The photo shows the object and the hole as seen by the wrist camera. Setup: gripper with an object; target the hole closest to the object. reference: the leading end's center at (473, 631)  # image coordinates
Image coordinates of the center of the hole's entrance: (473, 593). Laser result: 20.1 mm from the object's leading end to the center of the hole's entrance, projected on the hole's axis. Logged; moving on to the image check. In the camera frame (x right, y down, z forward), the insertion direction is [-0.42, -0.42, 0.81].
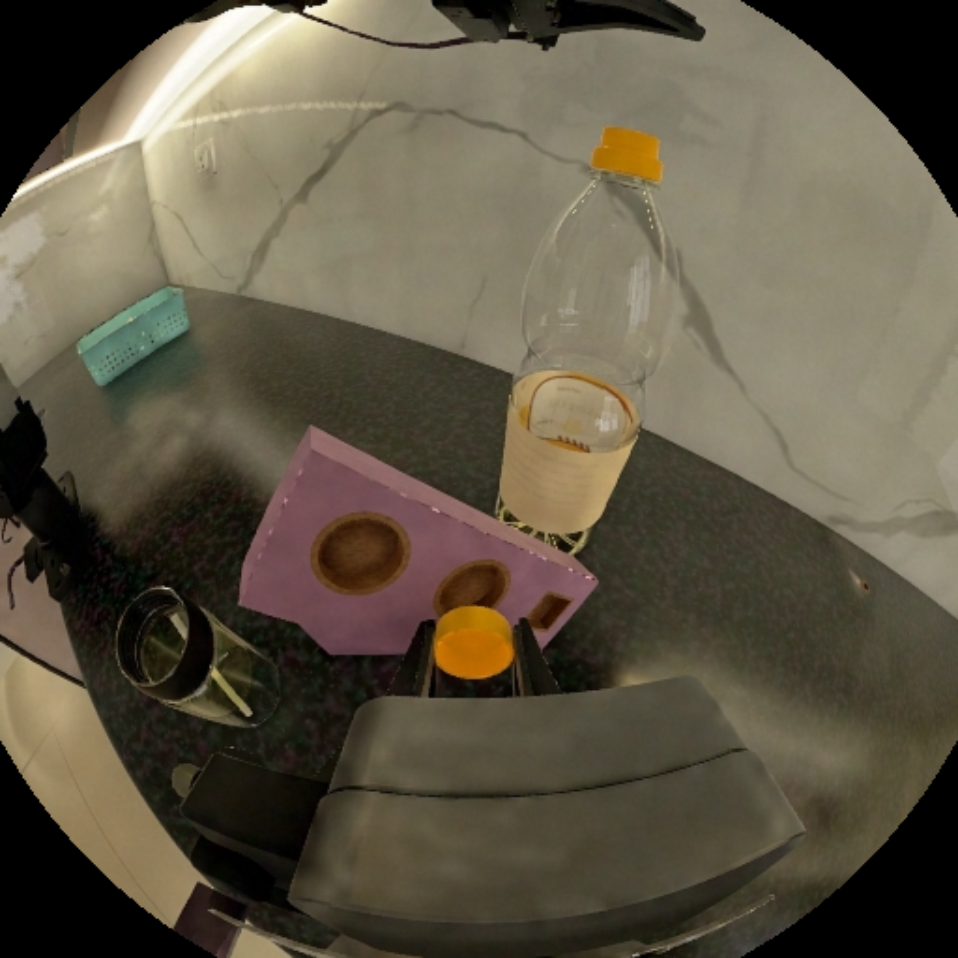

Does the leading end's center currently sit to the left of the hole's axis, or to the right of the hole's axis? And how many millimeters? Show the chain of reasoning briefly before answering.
Leading end at (473, 631), hole at (473, 593)
Gap along the axis ≈ 20.1 mm
Pushed straight in, it lands at (453, 597)
Its miss has a component of 19.0 px to the left
Scale that way ≈ 2.35 px/mm
Offset = 19.0 / 2.35 = 8.1 mm
=> left, 8.1 mm
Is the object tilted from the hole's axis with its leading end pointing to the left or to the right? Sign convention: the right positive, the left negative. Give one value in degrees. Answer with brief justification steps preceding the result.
Leading end at (473, 631)
10 mm back along its center line: (473, 650)
If it were straight, that would be at (484, 649)
The difference has a component of 10.0 px to the left
At about 2.73 px/mm, that's 10.0 / 2.73 = 3.7 mm
Its tail end leans asin(3.7 / 10) = 22° that way, so its leading end points to the right
=> 22
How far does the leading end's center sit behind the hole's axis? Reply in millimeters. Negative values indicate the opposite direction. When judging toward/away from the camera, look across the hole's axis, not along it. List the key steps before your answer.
Leading end at (473, 631), hole at (473, 593)
Gap along the axis ≈ 20.1 mm
Pushed straight in, it lands at (453, 597)
Its miss has a component of 6.1 px toward the viewer
Scale that way ≈ 1.54 px/mm
Offset = 6.1 / 1.54 = 4.0 mm
=> -4.0
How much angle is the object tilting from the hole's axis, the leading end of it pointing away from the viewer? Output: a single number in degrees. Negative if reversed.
13
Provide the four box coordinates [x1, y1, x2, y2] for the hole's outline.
[439, 564, 505, 618]
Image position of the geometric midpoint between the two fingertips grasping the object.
(474, 630)
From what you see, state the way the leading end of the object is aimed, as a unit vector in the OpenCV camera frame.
[0.00, -0.39, 0.92]
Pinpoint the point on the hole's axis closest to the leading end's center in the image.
(494, 625)
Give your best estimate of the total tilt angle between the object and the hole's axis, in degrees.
25°
